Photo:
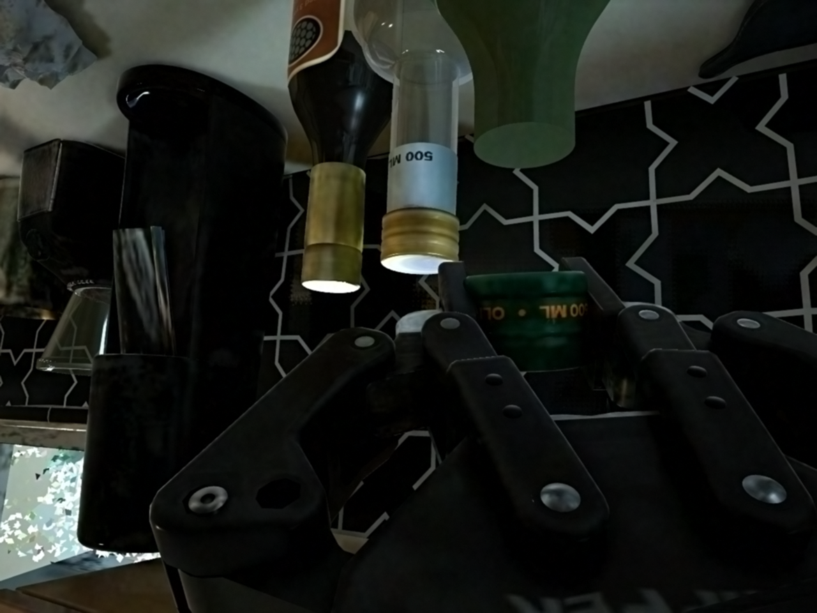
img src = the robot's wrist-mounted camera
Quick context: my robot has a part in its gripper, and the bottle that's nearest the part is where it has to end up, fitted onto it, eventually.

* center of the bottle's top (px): (523, 147)
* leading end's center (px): (523, 274)
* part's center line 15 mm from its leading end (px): (525, 332)
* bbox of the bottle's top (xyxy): [473, 122, 575, 168]
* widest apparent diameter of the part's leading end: 124 px
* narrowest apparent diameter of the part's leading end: 3 px
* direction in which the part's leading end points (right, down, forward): [-0.04, -1.00, -0.02]
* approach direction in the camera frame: [0.04, -0.98, 0.19]
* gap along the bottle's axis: 31.2 mm
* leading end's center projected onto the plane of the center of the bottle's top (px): (524, 160)

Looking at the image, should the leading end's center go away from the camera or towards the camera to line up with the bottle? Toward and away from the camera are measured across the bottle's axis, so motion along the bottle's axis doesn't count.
towards

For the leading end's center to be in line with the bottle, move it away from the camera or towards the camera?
towards

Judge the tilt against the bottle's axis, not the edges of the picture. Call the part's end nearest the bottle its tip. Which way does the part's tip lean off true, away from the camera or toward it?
Toward

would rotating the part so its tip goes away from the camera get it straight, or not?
yes

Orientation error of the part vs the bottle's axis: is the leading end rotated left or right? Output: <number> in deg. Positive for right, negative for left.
-2

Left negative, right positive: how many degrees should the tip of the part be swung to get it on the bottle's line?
2°
